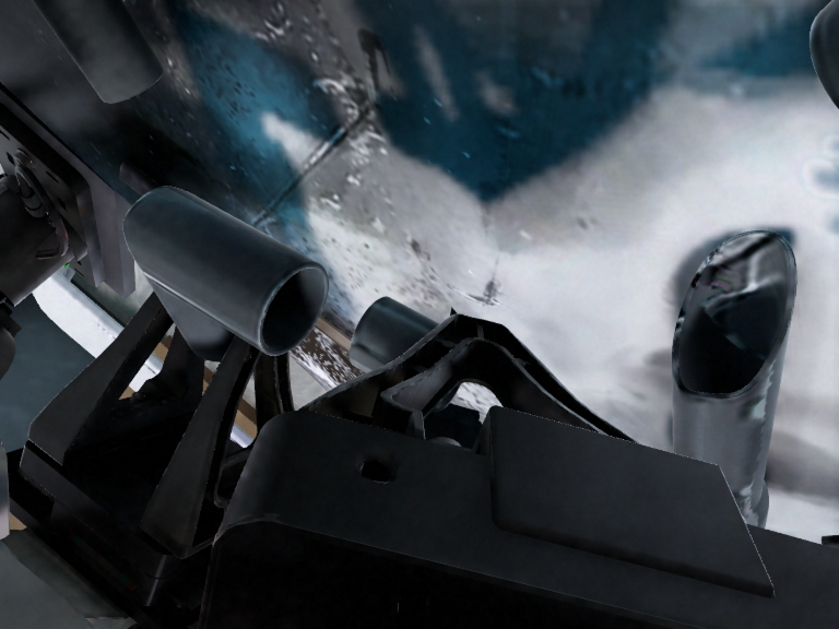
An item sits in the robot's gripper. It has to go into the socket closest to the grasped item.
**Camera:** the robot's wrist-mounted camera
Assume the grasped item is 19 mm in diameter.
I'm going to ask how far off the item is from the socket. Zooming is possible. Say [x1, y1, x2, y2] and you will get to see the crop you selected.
[200, 160, 460, 420]
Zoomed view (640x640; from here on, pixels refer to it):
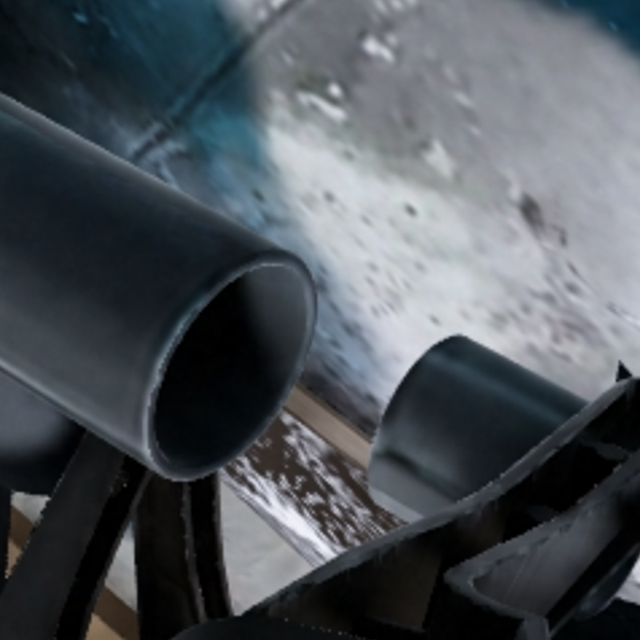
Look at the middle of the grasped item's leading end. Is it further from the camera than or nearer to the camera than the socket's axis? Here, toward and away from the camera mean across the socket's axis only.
nearer
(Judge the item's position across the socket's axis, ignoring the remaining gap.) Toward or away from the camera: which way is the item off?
Toward the camera
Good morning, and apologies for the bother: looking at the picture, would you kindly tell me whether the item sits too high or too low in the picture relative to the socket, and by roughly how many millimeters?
Too high, by 5.1 mm
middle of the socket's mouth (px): [236, 368]
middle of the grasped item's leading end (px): [418, 418]
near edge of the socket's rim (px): [182, 339]
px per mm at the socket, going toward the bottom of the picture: 9.3
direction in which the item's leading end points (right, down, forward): [-0.83, -0.44, 0.35]
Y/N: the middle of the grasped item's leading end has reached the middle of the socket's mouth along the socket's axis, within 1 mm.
no
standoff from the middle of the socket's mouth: 23.6 mm
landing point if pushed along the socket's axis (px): [240, 315]
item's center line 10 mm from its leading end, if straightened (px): [499, 464]
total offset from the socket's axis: 7.1 mm
